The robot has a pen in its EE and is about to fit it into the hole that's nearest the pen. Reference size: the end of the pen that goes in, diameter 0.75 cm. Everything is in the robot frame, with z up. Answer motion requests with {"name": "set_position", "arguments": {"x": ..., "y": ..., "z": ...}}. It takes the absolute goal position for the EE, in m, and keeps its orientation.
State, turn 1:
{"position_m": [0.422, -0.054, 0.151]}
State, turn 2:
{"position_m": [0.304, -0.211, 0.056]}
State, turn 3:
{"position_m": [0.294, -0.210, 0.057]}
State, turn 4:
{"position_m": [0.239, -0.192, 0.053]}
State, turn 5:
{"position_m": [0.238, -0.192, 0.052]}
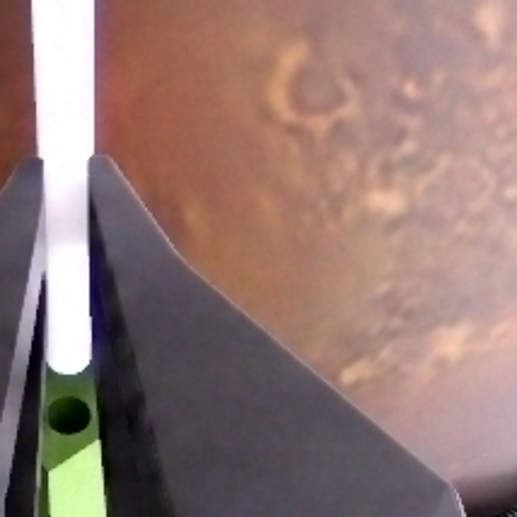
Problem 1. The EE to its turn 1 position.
{"name": "set_position", "arguments": {"x": 0.422, "y": -0.054, "z": 0.151}}
